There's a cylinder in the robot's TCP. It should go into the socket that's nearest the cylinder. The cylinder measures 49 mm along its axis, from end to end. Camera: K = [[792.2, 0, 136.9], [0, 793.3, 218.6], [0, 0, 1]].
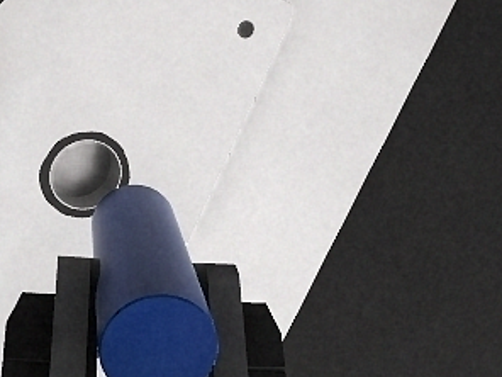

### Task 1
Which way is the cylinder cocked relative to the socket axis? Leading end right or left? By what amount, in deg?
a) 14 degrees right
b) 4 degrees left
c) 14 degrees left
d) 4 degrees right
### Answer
a
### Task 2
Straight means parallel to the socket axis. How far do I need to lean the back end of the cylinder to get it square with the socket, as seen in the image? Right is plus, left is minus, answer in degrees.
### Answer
14°
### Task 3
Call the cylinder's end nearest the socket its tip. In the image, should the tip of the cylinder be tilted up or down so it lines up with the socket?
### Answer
up
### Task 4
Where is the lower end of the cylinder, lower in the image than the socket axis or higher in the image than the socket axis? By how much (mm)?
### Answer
higher, 3.3 mm
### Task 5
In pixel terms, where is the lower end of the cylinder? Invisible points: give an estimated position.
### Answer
(133, 224)
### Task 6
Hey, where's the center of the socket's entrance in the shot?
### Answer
(86, 175)
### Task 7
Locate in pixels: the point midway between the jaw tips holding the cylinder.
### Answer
(140, 322)
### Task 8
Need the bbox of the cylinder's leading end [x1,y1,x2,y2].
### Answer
[91, 183, 175, 263]
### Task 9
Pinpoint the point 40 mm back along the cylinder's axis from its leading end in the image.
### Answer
(152, 319)
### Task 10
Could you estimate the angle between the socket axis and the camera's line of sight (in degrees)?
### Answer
23 degrees
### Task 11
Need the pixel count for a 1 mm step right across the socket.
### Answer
4.1
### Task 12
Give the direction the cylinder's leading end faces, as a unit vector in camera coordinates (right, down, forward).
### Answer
[-0.07, -0.33, 0.94]
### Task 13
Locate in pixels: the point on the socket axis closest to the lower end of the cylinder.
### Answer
(137, 239)
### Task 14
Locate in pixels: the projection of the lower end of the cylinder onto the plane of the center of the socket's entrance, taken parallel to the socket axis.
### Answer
(82, 162)
